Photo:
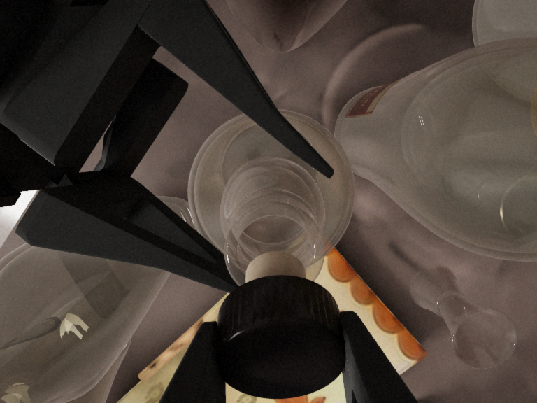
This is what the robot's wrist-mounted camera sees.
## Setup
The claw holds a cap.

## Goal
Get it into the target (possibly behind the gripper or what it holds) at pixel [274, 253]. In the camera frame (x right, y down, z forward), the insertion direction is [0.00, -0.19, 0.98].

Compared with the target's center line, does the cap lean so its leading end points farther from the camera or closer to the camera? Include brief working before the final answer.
If it were straight, the cap would be seen about 21° from end-on
It's seen about 45° from end-on
Its back end leans 45 - 21 = 24° farther from the camera, so its leading end points closer to the camera
Answer: Closer
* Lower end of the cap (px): [275, 271]
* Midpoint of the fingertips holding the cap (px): [279, 332]
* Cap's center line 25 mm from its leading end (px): [281, 354]
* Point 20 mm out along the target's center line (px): [275, 278]
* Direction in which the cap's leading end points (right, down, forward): [-0.04, -0.58, 0.82]
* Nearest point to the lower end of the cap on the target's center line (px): [275, 271]
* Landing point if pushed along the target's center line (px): [274, 253]
